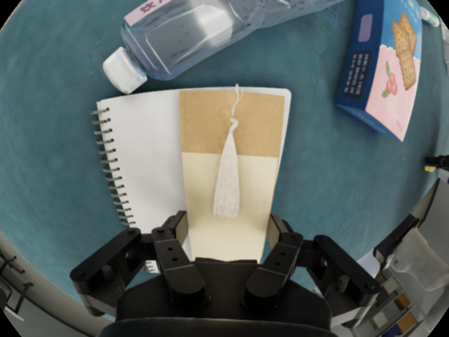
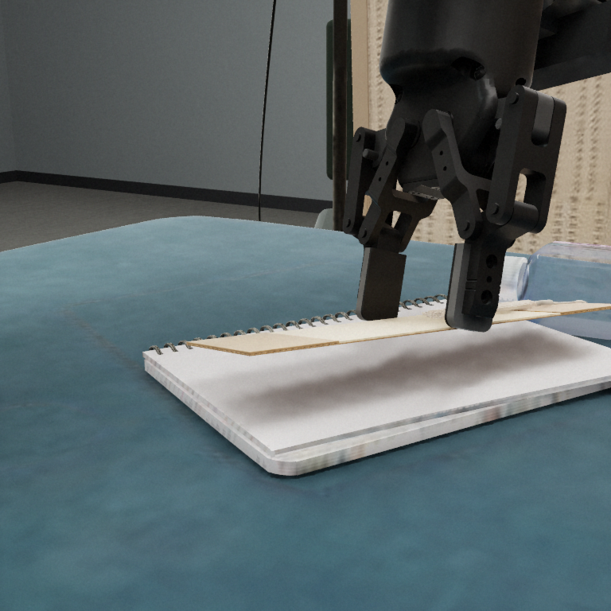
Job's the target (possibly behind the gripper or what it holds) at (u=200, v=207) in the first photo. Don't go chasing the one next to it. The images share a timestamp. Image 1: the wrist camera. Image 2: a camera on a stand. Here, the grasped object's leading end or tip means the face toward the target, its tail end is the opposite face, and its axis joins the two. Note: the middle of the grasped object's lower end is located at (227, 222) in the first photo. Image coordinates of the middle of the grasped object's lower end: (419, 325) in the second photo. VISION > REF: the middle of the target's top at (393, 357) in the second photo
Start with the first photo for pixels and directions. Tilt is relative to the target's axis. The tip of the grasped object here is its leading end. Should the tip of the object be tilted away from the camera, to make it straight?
No
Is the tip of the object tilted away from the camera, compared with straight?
Yes
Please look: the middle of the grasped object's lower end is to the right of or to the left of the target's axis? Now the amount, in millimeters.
21.3 mm right
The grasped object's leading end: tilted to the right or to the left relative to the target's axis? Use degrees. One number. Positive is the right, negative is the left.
12
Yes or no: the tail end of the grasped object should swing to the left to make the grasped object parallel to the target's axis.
no
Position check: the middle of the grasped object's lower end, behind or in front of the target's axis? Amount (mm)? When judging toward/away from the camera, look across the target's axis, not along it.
2.6 mm behind
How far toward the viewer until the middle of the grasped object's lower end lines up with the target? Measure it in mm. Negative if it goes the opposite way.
2.6
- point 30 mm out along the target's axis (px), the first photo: (202, 229)
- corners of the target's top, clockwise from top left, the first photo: (99, 95), (290, 89), (261, 263), (149, 272)
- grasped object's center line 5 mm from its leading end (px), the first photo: (227, 225)
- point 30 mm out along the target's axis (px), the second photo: (394, 301)
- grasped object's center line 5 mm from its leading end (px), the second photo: (419, 315)
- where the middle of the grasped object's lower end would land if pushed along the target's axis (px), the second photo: (418, 370)
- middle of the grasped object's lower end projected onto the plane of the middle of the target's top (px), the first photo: (223, 206)
